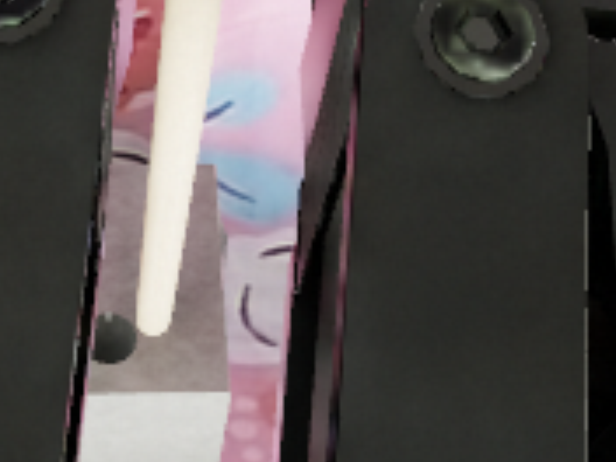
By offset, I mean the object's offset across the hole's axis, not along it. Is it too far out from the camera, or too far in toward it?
Too far out from the camera, 1.9 mm.
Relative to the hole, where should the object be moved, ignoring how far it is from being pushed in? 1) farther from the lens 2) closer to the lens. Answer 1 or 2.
2
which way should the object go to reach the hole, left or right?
left
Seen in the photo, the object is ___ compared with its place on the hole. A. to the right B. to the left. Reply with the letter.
A
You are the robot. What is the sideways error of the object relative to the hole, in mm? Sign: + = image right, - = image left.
+5.5 mm
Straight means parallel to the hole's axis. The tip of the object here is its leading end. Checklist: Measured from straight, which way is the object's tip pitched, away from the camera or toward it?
The tip is pitched 4° away from the camera.
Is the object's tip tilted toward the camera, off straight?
No.
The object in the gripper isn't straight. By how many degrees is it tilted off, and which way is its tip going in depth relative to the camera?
4°, tip away from the camera
